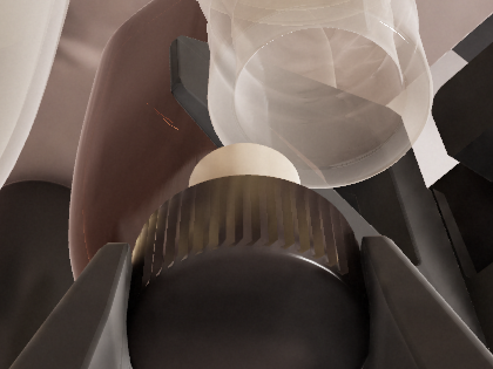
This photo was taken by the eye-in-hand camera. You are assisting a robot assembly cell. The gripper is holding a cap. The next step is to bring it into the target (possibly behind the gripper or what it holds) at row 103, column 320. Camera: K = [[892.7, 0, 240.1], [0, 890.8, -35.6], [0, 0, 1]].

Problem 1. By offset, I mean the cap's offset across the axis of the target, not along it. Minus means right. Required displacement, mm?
-10.7 mm
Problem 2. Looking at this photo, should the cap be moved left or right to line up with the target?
It should be moved right.
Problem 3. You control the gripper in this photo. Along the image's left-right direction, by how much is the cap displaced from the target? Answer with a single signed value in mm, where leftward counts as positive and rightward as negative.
+10.7 mm
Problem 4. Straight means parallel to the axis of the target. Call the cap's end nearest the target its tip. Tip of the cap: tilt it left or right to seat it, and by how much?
Right by 2°
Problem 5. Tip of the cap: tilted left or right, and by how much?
Left by 2°
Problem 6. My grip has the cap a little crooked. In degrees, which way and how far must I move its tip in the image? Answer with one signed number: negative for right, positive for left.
-2°
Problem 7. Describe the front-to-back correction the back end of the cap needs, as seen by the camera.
Leaning away from the camera
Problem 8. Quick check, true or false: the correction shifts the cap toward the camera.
True
